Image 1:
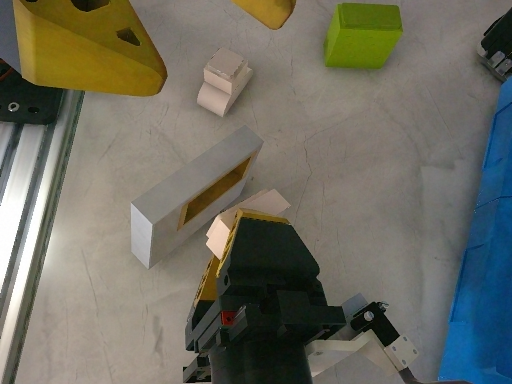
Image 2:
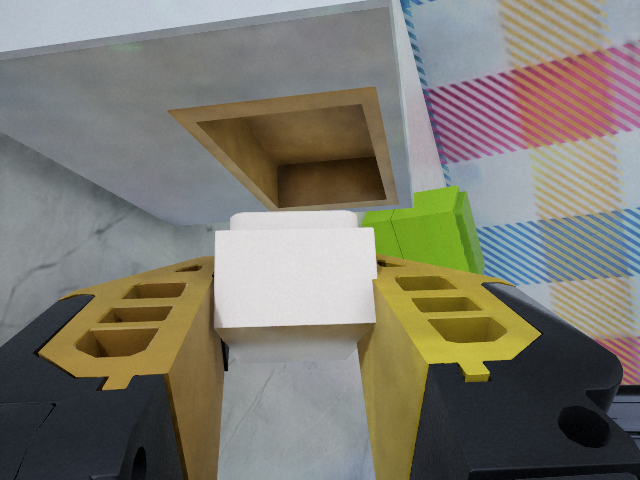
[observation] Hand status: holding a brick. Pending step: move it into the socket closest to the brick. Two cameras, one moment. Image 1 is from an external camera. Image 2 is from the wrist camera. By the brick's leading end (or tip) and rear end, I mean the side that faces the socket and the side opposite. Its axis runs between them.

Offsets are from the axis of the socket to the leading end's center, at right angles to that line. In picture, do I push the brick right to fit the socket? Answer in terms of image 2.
Yes
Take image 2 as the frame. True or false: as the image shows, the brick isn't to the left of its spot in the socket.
False
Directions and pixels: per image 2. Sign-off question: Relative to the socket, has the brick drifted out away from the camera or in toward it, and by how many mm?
Out away from the camera, 2.8 mm
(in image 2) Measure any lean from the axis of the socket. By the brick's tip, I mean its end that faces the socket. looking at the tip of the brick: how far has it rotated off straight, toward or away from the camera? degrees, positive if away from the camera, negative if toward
+5°
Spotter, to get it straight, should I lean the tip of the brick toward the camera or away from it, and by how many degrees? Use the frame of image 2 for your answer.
Toward the camera, 5°
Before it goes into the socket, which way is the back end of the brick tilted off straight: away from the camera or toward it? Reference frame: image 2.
The back end is tilted 5° toward the camera.
